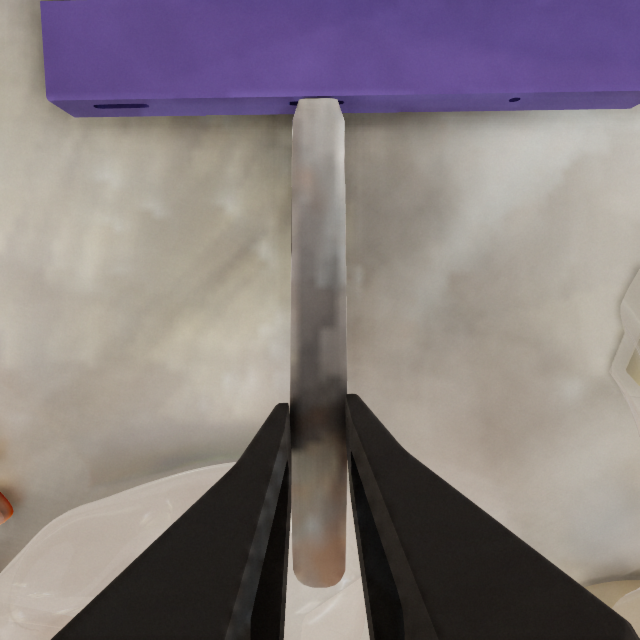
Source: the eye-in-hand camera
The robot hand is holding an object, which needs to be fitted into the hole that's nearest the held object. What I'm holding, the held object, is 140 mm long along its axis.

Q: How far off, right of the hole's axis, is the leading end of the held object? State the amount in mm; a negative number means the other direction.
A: +0.5

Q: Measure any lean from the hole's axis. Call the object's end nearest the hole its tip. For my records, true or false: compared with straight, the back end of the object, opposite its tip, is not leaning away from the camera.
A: False

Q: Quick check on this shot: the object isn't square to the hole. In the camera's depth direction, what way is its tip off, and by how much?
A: Toward the camera, 15°

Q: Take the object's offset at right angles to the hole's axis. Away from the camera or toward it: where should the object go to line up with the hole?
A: Away from it

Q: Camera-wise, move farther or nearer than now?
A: Farther
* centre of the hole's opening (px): (316, 103)
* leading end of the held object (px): (318, 98)
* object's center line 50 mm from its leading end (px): (318, 323)
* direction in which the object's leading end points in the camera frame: [0.00, -0.94, -0.35]
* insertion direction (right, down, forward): [-0.01, -1.00, -0.09]
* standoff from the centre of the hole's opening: 0.6 mm
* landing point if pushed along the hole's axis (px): (318, 95)
